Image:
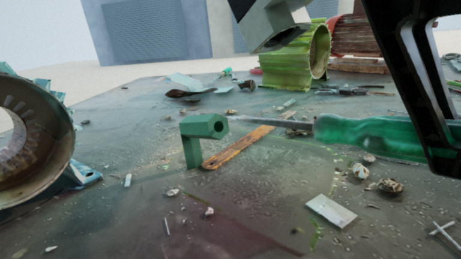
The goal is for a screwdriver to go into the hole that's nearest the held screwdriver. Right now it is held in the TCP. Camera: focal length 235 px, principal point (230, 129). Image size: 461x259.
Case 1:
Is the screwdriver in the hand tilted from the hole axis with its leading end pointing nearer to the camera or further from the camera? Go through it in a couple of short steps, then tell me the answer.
Leading end at (227, 116)
50 mm back along its center line: (275, 122)
If it were straight, that would be at (268, 113)
The difference has a component of 7.5 px further from the camera
At about 1.08 px/mm, that's 7.5 / 1.08 = 6.9 mm
Its back end leans asin(6.9 / 50) = 8° that way, so its leading end points nearer to the camera
So: nearer
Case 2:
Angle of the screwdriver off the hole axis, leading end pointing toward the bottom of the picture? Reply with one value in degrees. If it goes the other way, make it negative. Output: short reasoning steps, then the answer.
Leading end at (227, 116)
50 mm back along its center line: (275, 122)
If it were straight, that would be at (268, 113)
The difference has a component of 9.3 px toward the bottom of the picture
At about 1.48 px/mm, that's 9.3 / 1.48 = 6.3 mm
Its back end leans asin(6.3 / 50) = 7° that way, so its leading end points toward the top of the picture
So: -7
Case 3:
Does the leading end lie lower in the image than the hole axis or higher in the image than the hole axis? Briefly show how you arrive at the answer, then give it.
Leading end at (227, 116), hole at (218, 126)
Gap along the axis ≈ 2.3 mm
Pushed straight in, it lands at (225, 116)
Its miss has a component of 9.6 px toward the top of the picture
Scale that way ≈ 1.18 px/mm
Offset = 9.6 / 1.18 = 8.1 mm
So: higher
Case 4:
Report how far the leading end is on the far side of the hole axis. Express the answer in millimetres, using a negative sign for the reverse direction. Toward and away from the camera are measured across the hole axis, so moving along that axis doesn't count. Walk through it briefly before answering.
Leading end at (227, 116), hole at (218, 126)
Gap along the axis ≈ 2.3 mm
Pushed straight in, it lands at (225, 116)
Its miss has a component of 7.4 px further from the camera
Scale that way ≈ 1.01 px/mm
Offset = 7.4 / 1.01 = 7.3 mm
So: +7.3
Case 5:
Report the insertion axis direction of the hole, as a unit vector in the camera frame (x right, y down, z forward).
[-0.56, 0.00, 0.83]
